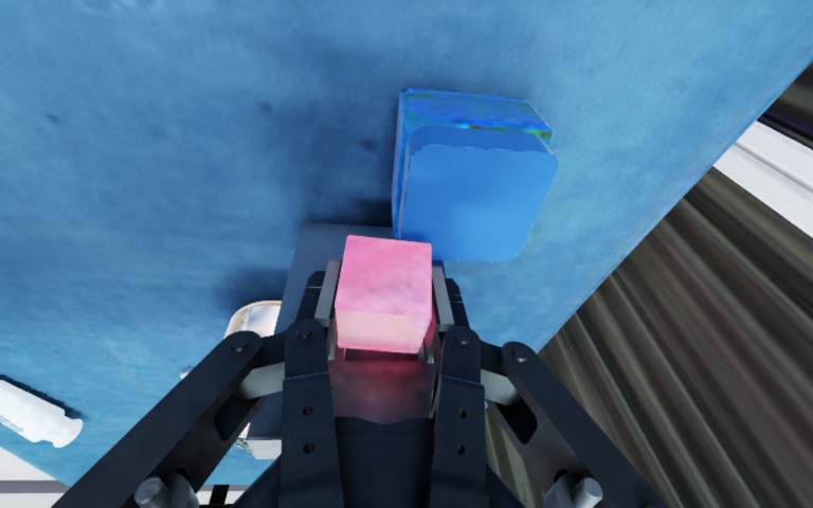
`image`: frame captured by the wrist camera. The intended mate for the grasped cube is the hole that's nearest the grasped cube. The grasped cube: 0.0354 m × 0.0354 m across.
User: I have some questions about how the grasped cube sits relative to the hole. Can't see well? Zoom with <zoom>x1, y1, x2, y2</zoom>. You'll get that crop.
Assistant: <zoom>310, 240, 470, 400</zoom>
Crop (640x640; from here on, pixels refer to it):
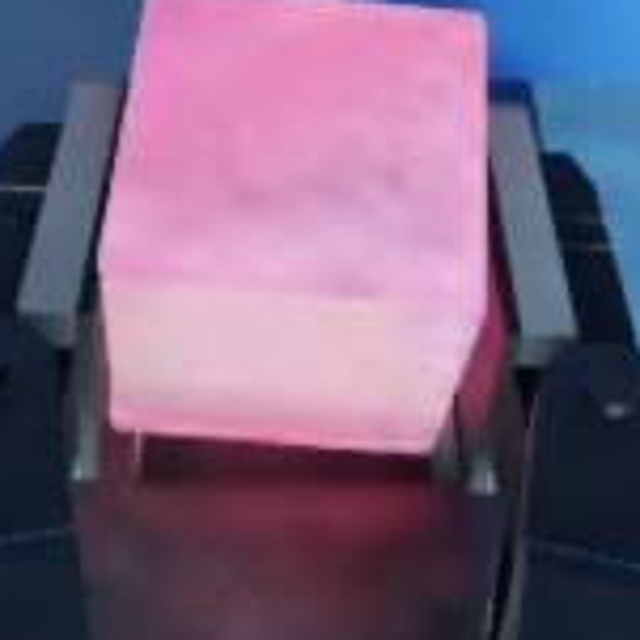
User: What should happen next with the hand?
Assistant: Swing the grasped cube's back end 9.5° away from the camera, pivoting on its leading end. Roll it 4.1° counterclockwise, as seen from its back end. Move the grasped cube 2.2 mm right. Then push it straight in.
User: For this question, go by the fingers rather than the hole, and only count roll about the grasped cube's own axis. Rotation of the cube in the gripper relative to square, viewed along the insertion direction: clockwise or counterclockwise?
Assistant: Clockwise
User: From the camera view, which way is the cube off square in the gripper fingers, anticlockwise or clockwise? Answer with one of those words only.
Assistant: clockwise
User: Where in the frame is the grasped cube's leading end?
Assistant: (284,299)
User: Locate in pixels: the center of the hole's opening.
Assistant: (297,344)
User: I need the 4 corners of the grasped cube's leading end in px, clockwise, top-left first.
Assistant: (154,157), (436,184), (431,458), (108,432)
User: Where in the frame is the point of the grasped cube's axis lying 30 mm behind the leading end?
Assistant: (303,162)
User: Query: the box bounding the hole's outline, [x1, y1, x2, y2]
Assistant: [131, 220, 460, 485]
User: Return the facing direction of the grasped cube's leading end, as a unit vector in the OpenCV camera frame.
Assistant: [-0.12, 0.59, 0.80]
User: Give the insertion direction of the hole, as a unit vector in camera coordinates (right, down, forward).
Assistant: [-0.12, 0.72, 0.68]
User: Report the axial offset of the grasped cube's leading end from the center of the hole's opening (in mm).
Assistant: 8.5 mm
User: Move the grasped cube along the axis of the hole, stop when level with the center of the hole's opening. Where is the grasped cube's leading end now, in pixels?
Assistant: (279,340)
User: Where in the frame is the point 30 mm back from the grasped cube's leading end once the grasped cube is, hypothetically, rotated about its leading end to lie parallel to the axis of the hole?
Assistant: (305,123)
